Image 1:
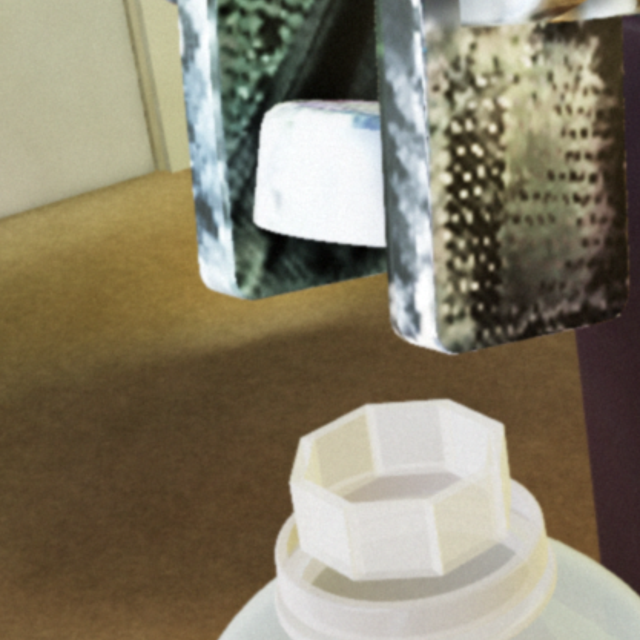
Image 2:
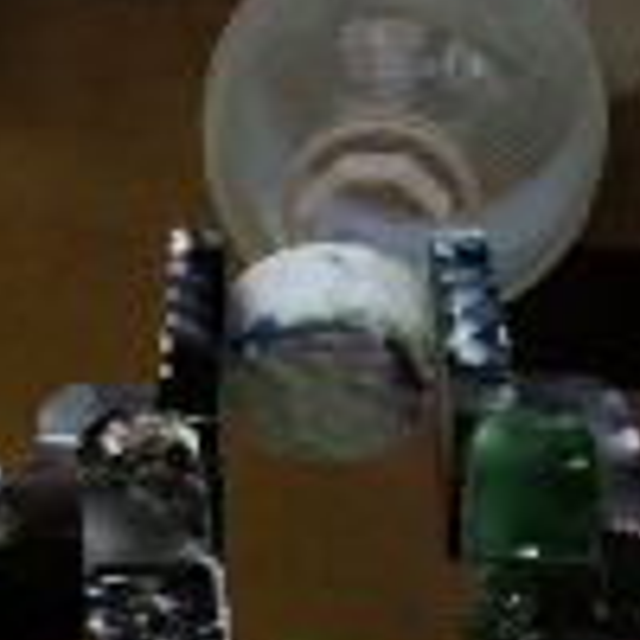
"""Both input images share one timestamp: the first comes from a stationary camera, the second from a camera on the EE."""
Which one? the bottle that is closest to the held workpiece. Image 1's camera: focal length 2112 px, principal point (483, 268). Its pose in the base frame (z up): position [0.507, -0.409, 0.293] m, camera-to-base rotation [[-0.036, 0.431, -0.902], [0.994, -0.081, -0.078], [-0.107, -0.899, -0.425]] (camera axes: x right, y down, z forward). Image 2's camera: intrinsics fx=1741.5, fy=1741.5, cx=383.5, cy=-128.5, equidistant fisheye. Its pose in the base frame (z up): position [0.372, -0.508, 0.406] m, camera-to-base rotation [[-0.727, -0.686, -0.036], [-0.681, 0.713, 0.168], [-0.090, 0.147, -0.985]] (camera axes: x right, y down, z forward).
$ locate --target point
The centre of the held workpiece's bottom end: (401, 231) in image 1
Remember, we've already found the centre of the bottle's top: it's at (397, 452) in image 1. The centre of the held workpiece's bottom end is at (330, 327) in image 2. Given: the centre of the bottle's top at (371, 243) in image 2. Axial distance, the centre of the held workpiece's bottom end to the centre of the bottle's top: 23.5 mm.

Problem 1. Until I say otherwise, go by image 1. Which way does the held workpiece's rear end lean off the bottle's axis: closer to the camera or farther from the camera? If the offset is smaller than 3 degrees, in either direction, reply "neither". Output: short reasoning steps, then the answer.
If it were straight, the held workpiece would be seen about 66° from end-on
It's seen about 84° from end-on
Its rear end leans 84 - 66 = 18° farther from the camera, so its leading end points closer to the camera
So: Farther
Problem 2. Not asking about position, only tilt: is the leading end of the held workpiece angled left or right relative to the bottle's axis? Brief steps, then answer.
Leading end at (401, 231)
10 mm back along its center line: (408, 121)
If it were straight, that would be at (387, 129)
The difference has a component of 22.2 px right
At about 11.15 px/mm, that's 22.2 / 11.15 = 2.0 mm
Its rear end leans asin(2.0 / 10) = 12° that way, so its leading end points left
So: Left
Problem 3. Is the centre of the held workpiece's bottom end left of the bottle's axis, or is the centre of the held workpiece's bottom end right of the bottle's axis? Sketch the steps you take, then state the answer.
Leading end at (401, 231), bottle at (397, 452)
Gap along the axis ≈ 23.5 mm
Pushed straight on, it lands at (431, 453)
Its miss has a component of 33.5 px right
Scale that way ≈ 10.43 px/mm
Offset = 33.5 / 10.43 = 3.2 mm
So: Right
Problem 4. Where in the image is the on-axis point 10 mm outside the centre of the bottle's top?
(384, 361)
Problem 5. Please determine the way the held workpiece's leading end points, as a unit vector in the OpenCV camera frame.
[-0.07, 0.99, 0.13]
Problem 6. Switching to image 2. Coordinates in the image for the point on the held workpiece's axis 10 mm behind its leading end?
(331, 386)
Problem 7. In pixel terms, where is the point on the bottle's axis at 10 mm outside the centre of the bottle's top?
(364, 271)
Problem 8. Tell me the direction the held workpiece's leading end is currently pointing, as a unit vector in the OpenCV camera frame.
[-0.04, -0.47, 0.88]
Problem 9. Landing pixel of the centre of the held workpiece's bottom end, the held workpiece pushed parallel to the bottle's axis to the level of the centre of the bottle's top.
(351, 257)
